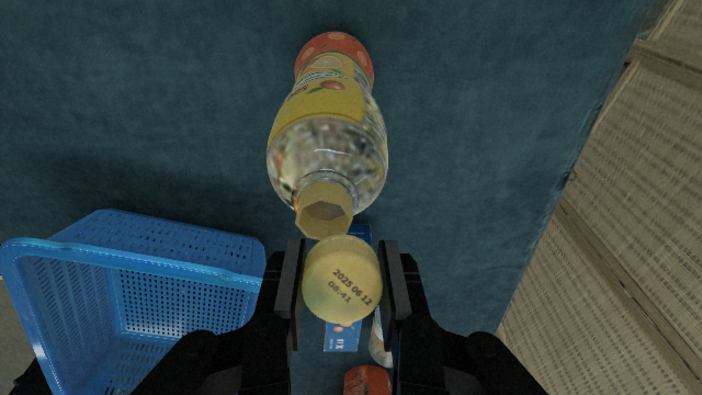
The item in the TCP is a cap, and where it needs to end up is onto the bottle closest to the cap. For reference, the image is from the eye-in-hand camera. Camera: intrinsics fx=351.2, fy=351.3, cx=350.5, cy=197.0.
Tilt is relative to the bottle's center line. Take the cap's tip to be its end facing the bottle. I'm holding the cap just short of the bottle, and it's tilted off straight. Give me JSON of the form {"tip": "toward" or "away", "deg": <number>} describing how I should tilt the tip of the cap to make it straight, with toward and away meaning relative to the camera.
{"tip": "toward", "deg": 21}

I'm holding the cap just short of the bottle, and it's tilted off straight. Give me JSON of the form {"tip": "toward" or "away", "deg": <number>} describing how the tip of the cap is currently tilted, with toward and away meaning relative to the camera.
{"tip": "away", "deg": 21}

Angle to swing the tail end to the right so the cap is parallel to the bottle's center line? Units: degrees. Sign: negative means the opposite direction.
0

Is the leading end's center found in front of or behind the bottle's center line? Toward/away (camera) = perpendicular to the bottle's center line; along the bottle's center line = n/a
Behind

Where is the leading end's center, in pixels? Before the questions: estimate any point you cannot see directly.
(341, 268)

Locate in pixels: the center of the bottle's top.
(323, 221)

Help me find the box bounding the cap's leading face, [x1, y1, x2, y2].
[304, 234, 378, 301]

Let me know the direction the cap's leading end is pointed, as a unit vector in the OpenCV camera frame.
[-0.04, -0.28, 0.96]

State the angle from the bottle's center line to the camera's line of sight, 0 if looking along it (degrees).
41

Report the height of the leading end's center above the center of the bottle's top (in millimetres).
19.1

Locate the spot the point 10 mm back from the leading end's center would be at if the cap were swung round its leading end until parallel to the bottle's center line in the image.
(341, 288)

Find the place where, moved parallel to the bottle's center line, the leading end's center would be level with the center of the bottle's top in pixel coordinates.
(342, 236)
